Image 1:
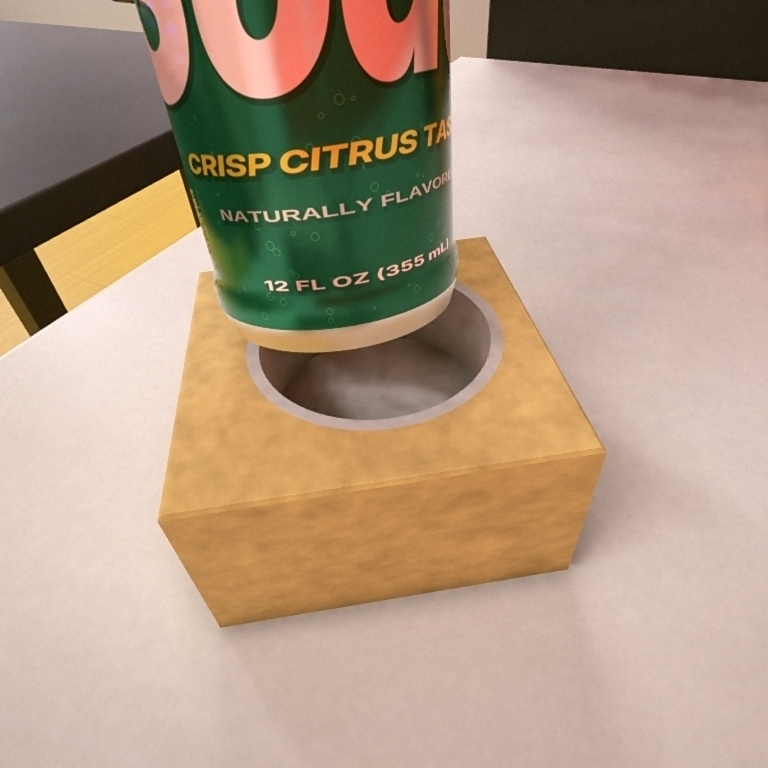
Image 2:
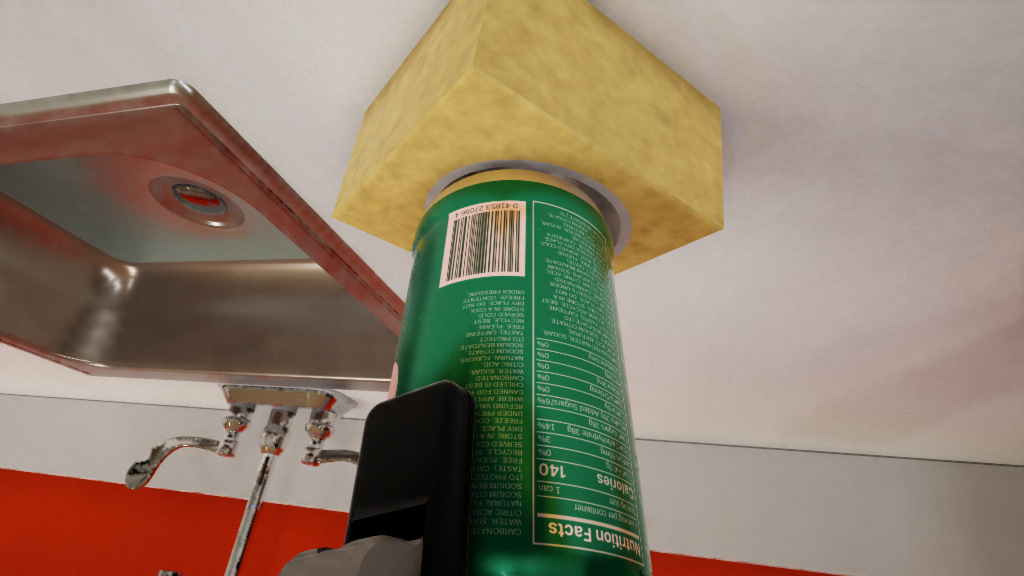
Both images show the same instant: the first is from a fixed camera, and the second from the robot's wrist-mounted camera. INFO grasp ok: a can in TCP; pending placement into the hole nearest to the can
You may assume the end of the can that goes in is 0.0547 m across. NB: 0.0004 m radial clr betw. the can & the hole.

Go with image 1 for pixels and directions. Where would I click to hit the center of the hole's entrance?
(374, 335)

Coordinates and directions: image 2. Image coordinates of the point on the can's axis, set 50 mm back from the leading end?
(508, 399)

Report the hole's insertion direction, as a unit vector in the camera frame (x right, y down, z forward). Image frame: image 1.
[0.06, 0.72, 0.69]

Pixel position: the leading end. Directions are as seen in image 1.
(342, 301)

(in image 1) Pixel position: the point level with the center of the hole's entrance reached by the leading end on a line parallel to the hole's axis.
(346, 329)

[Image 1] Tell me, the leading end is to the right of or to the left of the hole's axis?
left

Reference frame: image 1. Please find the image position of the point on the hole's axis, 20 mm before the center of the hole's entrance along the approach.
(367, 263)

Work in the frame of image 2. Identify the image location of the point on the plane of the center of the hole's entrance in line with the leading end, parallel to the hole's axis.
(517, 212)

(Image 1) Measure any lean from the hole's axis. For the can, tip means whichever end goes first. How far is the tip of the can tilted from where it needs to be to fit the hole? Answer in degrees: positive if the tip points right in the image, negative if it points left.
+2°

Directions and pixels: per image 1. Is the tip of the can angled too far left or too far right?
Too far right

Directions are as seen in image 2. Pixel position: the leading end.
(513, 236)

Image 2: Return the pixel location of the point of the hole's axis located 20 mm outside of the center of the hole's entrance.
(518, 285)

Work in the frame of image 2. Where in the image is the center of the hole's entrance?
(527, 226)

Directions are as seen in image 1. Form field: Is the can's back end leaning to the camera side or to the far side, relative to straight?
The back end leans 12° to the far side.

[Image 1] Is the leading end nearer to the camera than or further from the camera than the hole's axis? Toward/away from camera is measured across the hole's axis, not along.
further

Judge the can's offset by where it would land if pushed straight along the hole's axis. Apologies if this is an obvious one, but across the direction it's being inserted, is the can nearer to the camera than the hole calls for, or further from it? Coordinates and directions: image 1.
further

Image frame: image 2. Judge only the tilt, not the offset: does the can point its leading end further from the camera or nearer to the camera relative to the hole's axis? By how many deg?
further, 11 degrees

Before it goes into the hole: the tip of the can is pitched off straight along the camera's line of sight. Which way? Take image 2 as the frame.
Away from the lens

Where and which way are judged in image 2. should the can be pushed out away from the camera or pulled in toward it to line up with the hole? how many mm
pushed out away from the camera, 6.7 mm

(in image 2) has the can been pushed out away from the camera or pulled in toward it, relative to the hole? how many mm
pulled in toward the camera, 6.7 mm
